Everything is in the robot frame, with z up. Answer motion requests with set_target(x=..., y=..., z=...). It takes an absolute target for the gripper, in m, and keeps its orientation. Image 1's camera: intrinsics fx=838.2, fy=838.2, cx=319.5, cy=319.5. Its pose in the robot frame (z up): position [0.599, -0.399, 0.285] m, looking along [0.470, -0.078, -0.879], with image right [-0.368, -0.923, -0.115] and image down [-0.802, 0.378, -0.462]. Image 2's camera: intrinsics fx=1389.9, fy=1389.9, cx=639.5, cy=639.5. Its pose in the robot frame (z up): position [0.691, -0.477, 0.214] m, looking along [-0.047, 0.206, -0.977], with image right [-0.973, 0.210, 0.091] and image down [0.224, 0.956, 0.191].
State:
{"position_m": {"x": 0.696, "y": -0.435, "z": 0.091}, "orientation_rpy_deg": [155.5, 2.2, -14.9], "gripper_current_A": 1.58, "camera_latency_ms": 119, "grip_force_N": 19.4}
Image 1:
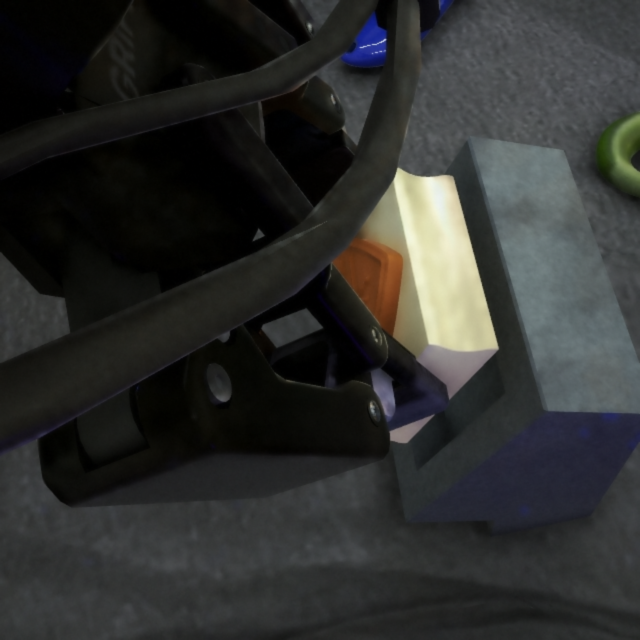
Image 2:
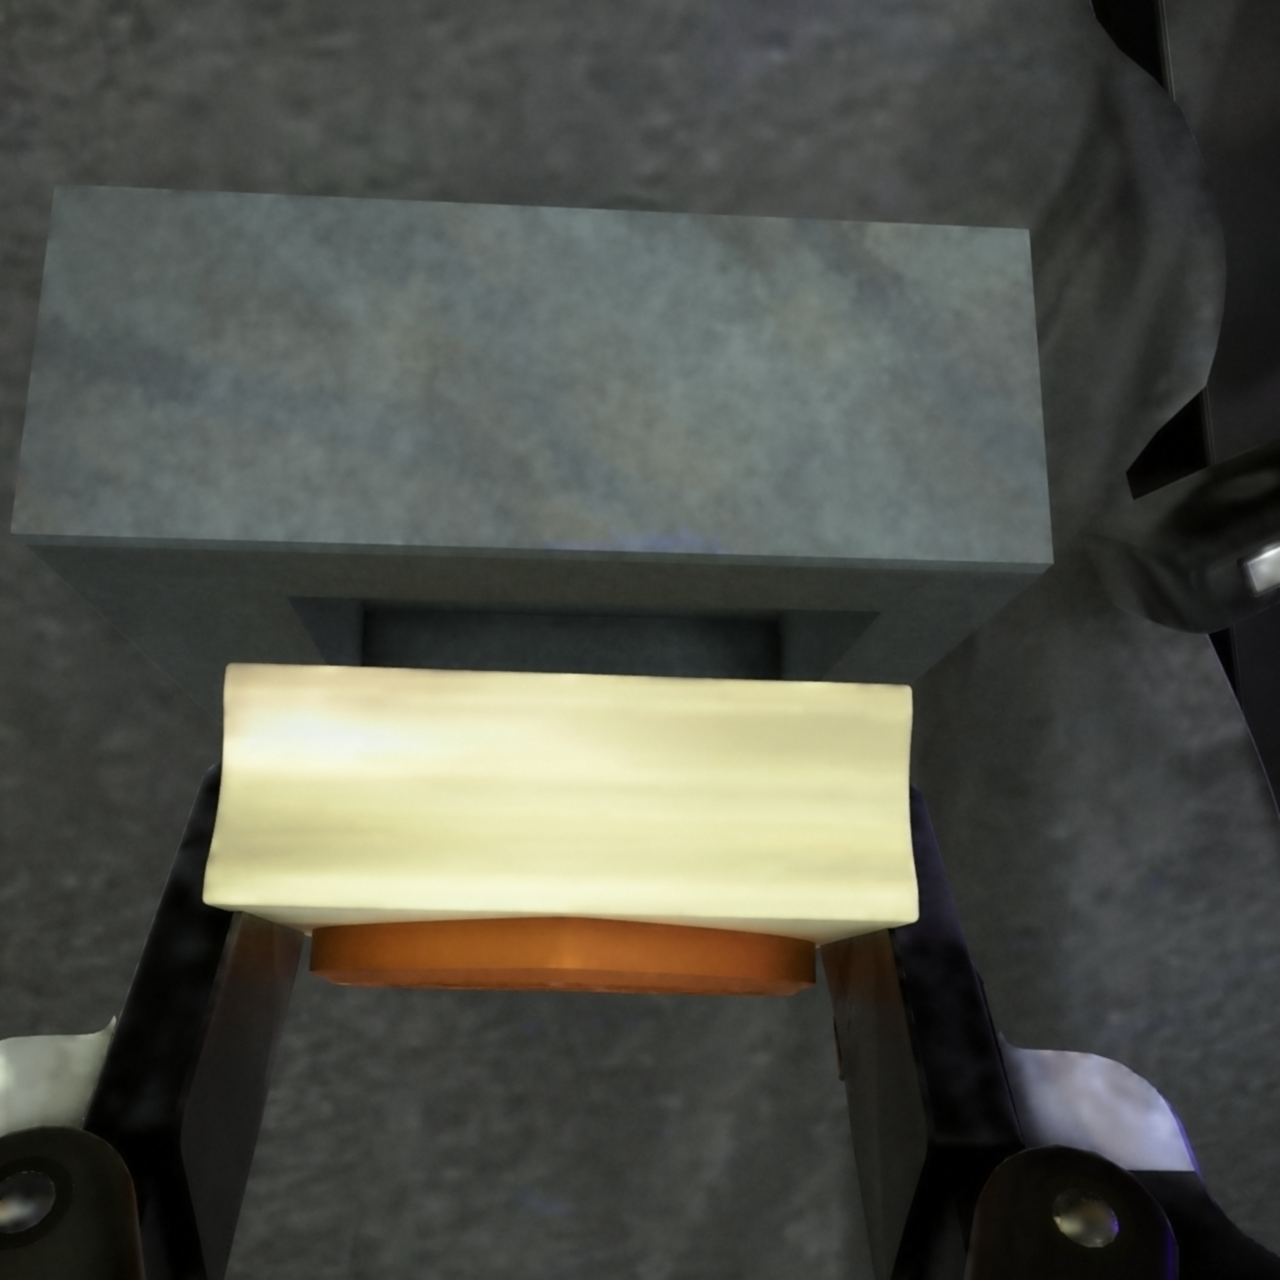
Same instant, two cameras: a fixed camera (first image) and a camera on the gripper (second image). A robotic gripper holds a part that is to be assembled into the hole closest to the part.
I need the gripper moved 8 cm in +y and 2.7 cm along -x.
set_target(x=0.669, y=-0.355, z=0.091)
